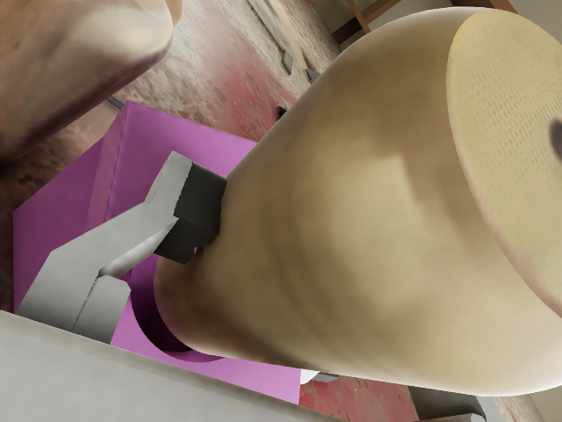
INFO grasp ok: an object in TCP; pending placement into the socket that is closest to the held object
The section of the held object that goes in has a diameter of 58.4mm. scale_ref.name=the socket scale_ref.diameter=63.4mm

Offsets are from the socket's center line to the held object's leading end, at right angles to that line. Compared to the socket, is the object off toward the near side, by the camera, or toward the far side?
Toward the far side, 3 mm.

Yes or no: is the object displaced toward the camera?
No

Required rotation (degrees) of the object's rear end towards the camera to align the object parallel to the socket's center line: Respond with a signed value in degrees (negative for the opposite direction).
-4

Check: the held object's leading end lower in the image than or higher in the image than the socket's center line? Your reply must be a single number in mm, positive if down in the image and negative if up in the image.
0
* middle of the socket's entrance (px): [209, 283]
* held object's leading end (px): [223, 283]
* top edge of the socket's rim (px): [213, 208]
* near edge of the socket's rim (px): [130, 281]
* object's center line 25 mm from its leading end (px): [249, 273]
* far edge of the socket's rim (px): [273, 285]
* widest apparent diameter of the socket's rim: 154 px
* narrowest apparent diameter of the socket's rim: 143 px
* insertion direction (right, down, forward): [-0.54, 0.13, 0.83]
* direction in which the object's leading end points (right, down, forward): [-0.48, 0.28, 0.83]
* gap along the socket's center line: 7 mm
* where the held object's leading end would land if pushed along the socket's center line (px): [216, 282]
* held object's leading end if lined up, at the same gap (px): [215, 283]
